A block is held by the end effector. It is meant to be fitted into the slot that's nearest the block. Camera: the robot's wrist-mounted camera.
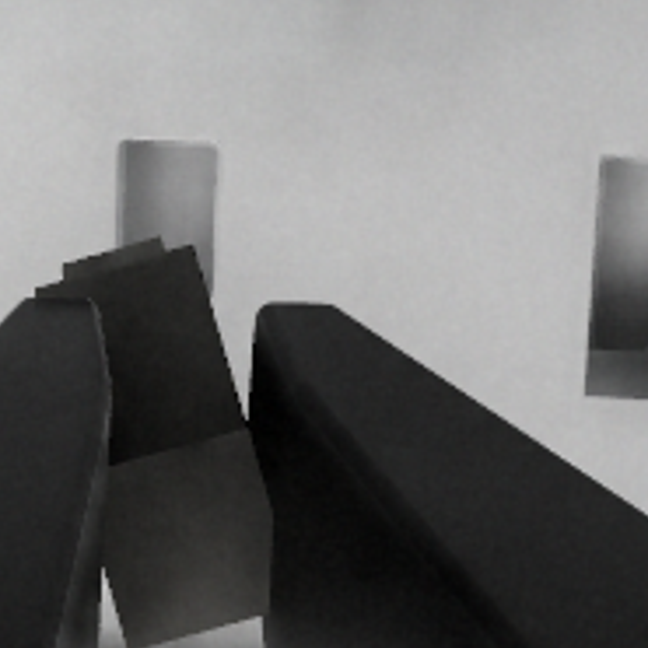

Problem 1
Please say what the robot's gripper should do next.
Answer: Swing the block's rear end 6° to the left and 2° away from the viewer, pivoting on its leading end. Roll it 17° clockwise, as seen from its rear end. Then slide it straight in.

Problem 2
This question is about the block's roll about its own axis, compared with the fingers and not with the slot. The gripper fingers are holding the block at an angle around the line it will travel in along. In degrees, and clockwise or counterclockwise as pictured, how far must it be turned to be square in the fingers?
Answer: 17 degrees, clockwise

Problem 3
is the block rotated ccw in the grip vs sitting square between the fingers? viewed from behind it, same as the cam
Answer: yes
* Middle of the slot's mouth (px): [164, 264]
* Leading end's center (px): [150, 387]
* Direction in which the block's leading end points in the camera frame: [0.00, -0.14, 0.99]
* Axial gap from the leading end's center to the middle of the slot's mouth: 28.5 mm
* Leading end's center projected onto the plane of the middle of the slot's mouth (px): [165, 266]
